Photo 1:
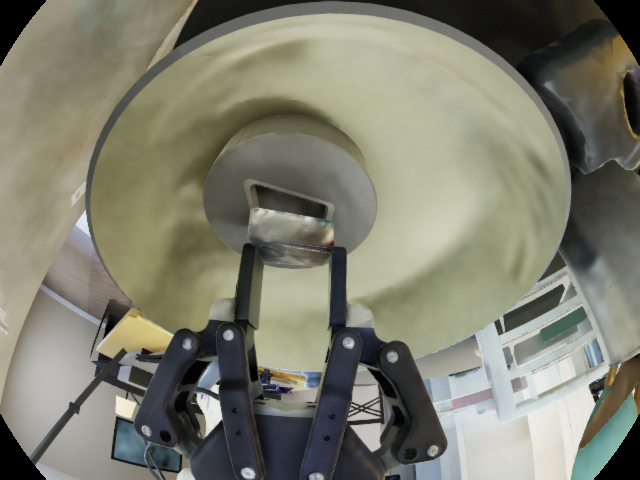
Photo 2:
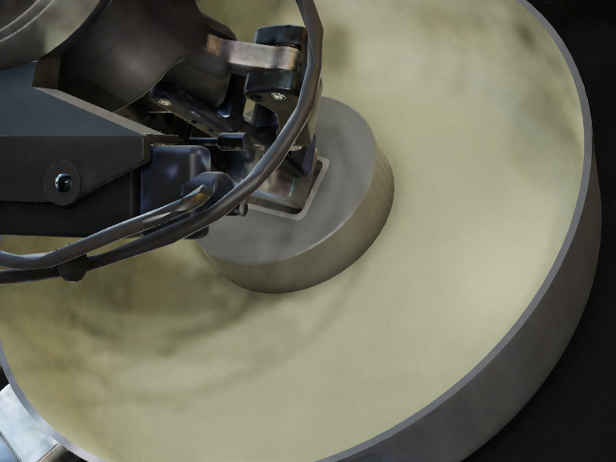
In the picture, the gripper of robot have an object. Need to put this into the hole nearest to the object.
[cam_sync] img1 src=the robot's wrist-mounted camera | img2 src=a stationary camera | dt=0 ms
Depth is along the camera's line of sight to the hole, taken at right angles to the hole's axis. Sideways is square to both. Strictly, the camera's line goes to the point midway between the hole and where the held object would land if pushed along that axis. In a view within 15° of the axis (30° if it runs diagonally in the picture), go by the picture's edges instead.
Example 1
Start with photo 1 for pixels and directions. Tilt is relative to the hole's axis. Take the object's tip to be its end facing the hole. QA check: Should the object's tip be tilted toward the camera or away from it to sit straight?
The tip should be tilted 19° away from the camera.
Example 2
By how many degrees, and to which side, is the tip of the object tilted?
4° to the left
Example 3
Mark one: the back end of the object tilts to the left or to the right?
right
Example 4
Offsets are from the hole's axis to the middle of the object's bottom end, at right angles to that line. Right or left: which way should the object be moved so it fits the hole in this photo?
left
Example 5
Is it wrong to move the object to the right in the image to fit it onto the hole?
Yes
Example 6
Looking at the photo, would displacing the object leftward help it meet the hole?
Yes
